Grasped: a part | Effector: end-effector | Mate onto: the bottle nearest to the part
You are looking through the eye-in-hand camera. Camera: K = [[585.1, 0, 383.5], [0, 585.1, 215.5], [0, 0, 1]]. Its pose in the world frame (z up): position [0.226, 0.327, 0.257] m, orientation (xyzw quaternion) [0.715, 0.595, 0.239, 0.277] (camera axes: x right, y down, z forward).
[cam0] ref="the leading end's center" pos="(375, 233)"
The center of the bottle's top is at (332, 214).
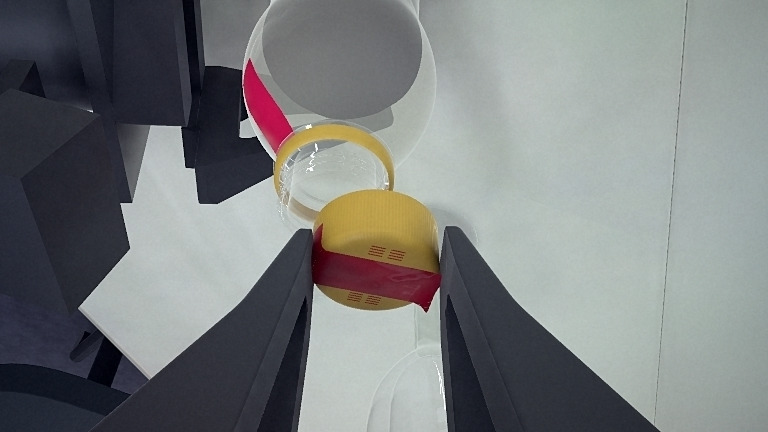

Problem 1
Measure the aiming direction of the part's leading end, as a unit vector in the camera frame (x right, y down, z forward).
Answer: [0.00, -0.73, 0.69]
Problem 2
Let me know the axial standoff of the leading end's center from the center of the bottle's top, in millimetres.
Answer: 4.7 mm
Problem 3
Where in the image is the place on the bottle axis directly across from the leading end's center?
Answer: (331, 228)
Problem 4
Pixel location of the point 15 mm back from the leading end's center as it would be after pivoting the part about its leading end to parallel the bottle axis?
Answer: (375, 281)
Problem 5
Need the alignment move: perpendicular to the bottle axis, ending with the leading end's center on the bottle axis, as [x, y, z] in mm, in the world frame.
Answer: [-3.7, -10.0, 0.0]
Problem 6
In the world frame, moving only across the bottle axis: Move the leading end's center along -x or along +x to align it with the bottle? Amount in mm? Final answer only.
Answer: -x, 3.7 mm
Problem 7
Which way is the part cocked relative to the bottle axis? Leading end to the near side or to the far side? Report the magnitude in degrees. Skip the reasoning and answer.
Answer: Near side, 4 degrees
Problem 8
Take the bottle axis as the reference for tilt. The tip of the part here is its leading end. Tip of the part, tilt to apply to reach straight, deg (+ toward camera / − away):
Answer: -4°
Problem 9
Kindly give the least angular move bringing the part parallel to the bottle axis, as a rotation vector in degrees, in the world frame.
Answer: [-1, -4, 0]
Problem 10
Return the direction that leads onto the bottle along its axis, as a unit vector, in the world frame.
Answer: [0.00, 0.00, -1.00]
